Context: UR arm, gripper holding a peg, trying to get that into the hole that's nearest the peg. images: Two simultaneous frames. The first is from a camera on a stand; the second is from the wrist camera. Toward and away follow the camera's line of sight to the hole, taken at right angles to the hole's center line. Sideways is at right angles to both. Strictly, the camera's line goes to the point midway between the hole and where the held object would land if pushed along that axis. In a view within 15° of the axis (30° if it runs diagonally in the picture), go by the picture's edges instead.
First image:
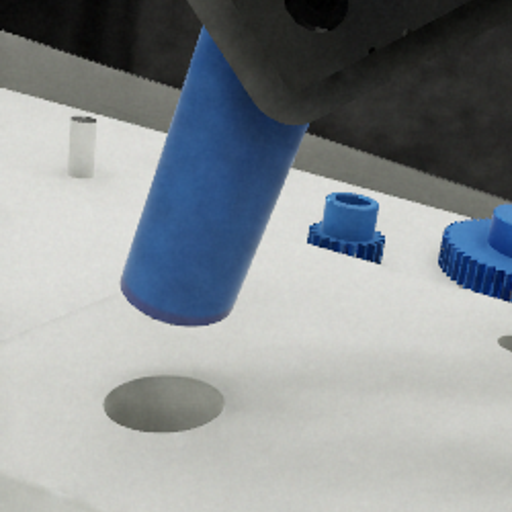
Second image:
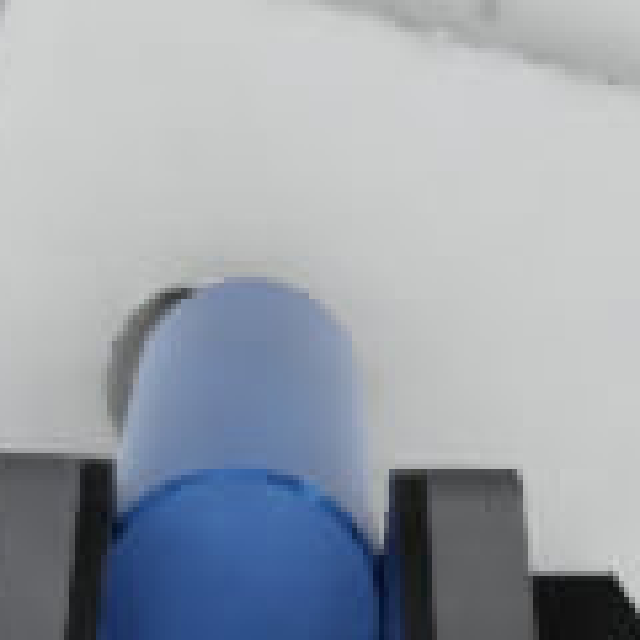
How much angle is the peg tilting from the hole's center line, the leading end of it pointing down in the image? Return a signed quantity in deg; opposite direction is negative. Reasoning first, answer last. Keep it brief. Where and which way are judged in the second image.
Leading end at [249, 385]
50 mm back along its center line: [241, 612]
If it were straight, that would be at [383, 372]
The difference has a component of 241.7 px down in the image
At about 18.66 px/mm, that's 241.7 / 18.66 = 13.0 mm
Its tail end leans asin(13.0 / 50) = 15° that way, so its leading end points up in the image
Final answer: -15
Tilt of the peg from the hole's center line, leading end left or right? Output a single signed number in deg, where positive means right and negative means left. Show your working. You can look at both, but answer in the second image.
Leading end at [249, 385]
50 mm back along its center line: [241, 612]
If it were straight, that would be at [383, 372]
The difference has a component of 134.3 px left
At about 18.64 px/mm, that's 134.3 / 18.64 = 7.2 mm
Its tail end leans asin(7.2 / 50) = 8° that way, so its leading end points right
Final answer: +8
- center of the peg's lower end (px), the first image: [178, 293]
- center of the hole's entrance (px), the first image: [165, 401]
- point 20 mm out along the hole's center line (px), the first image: [177, 283]
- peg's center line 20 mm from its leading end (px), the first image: [219, 182]
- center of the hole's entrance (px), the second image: [213, 386]
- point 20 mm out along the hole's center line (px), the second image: [250, 382]
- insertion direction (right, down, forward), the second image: [-0.21, 0.25, 0.95]
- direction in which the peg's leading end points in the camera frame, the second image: [-0.06, -0.01, 1.00]
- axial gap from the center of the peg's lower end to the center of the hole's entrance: 18.2 mm
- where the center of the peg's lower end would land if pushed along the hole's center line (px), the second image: [216, 388]
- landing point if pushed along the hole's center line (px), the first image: [167, 401]
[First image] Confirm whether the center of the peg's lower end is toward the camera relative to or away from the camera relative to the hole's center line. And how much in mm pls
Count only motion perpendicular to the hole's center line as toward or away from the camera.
0.1 mm away
